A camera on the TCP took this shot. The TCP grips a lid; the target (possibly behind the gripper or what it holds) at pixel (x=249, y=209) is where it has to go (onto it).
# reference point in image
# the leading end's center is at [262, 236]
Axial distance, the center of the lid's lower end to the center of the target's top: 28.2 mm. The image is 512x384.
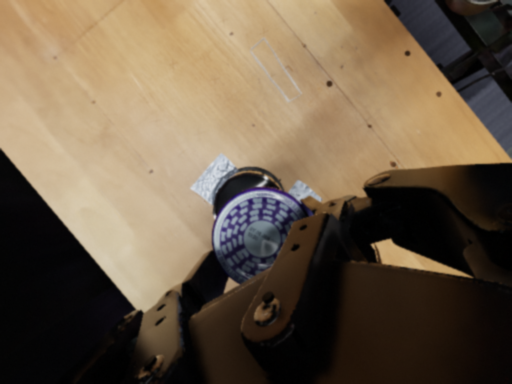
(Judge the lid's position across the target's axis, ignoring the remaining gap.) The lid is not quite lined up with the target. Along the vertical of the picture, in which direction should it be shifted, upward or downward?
Upward
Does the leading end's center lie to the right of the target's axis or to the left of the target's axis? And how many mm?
right, 9 mm
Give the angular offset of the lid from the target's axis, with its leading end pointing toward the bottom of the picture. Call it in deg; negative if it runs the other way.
-1
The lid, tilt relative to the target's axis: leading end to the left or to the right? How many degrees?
right, 7°
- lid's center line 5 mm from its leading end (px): [262, 238]
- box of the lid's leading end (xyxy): [214, 186, 313, 285]
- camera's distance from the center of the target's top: 15.8 cm
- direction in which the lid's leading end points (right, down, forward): [0.09, -0.02, 1.00]
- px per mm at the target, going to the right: 1.2
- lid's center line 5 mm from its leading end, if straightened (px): [263, 237]
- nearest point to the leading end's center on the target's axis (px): [248, 212]
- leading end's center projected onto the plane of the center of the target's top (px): [260, 228]
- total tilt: 7°
